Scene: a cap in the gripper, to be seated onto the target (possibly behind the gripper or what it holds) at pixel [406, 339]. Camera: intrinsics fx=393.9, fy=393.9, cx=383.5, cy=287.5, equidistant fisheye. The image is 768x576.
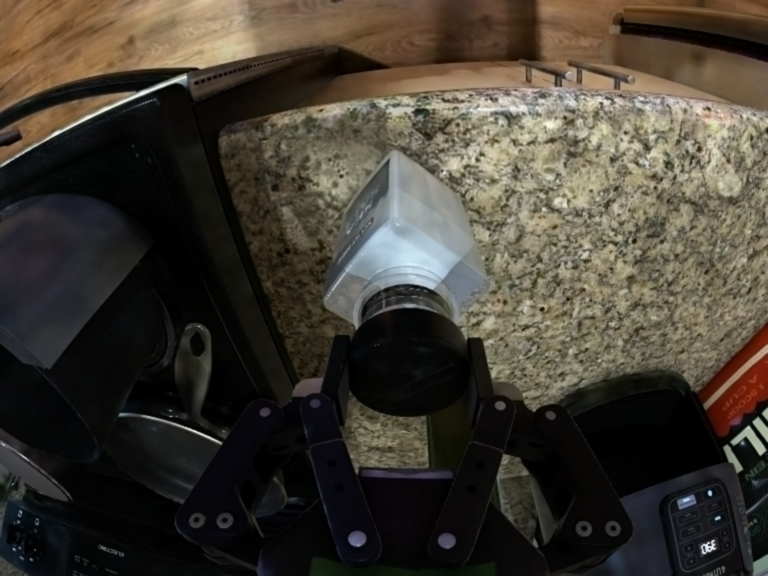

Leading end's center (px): (408, 351)
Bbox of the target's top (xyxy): [357, 301, 456, 372]
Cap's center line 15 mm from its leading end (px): (408, 375)
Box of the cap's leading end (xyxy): [350, 306, 466, 387]
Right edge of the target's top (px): (455, 338)
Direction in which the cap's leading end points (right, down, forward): [0.04, -0.60, 0.80]
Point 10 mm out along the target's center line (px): (407, 354)
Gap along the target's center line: 11 mm
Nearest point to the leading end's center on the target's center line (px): (407, 356)
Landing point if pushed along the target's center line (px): (408, 335)

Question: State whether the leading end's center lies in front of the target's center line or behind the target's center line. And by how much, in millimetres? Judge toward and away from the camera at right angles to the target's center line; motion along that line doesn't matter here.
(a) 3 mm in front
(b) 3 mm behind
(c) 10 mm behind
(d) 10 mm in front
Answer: a

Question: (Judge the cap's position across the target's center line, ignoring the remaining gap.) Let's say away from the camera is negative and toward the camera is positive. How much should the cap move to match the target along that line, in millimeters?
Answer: -3 mm

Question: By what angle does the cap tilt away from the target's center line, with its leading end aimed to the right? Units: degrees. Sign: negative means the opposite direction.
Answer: 0.9
